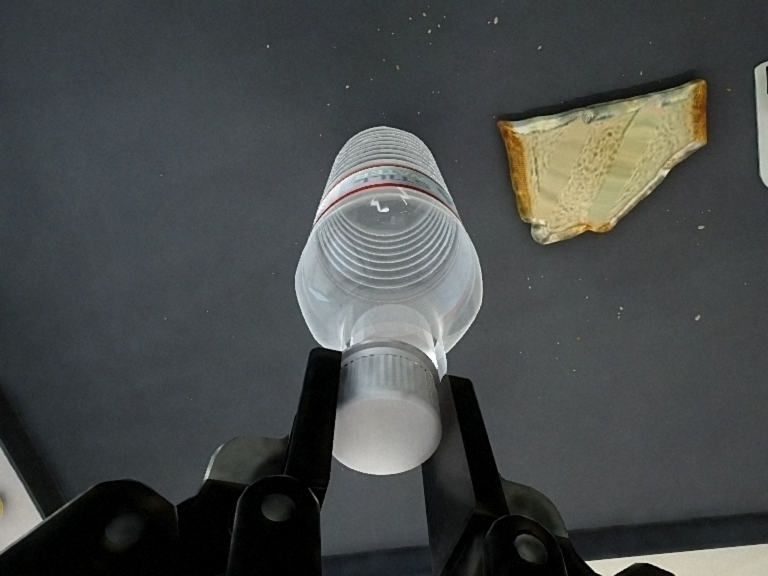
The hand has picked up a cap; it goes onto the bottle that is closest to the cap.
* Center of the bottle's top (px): (392, 368)
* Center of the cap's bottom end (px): (381, 384)
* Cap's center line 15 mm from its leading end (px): (382, 431)
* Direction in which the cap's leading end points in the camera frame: [-0.01, -0.51, 0.86]
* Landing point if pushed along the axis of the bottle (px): (381, 369)
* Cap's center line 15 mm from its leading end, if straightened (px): (382, 427)

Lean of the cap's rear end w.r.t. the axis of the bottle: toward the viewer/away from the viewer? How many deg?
Away, 4.9°

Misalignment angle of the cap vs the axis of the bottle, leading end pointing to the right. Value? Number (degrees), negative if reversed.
0.0
